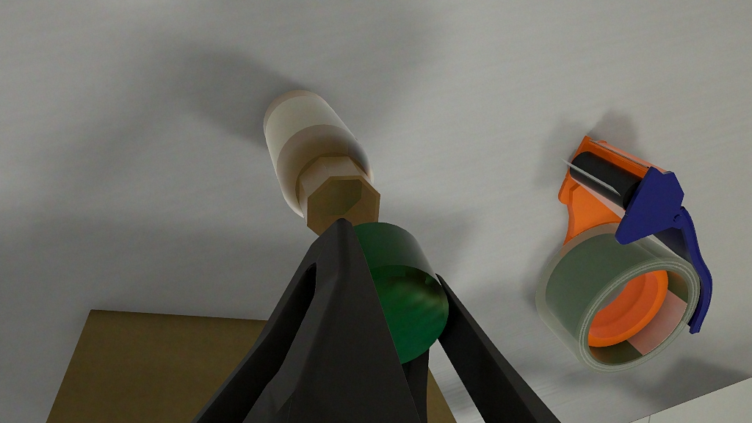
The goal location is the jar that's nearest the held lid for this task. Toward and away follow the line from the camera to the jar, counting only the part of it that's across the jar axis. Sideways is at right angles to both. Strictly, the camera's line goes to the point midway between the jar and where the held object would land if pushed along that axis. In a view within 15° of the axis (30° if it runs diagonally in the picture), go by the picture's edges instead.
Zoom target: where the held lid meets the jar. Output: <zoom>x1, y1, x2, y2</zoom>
<zoom>250, 90, 510, 350</zoom>
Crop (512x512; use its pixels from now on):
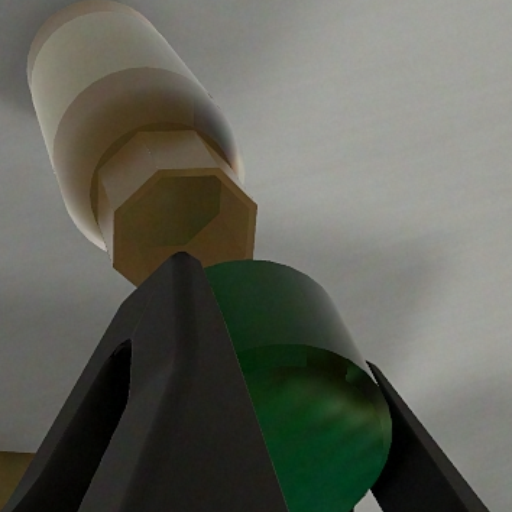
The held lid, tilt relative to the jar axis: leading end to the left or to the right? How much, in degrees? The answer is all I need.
right, 5°
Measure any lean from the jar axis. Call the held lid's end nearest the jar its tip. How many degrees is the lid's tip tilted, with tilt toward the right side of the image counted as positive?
5°
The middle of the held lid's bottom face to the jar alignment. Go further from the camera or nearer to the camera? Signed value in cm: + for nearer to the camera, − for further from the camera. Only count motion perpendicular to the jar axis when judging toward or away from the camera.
0.5
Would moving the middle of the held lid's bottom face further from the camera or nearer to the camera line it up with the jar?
nearer
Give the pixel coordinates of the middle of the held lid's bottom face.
[242, 355]
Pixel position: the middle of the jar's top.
[185, 237]
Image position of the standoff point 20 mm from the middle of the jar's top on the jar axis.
[213, 293]
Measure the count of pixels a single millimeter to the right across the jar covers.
5.8
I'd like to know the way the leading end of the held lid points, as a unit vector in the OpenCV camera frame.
[-0.19, -0.45, 0.87]
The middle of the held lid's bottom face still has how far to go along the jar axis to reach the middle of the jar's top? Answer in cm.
3.1 cm
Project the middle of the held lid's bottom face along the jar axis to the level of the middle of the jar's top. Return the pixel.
[194, 257]
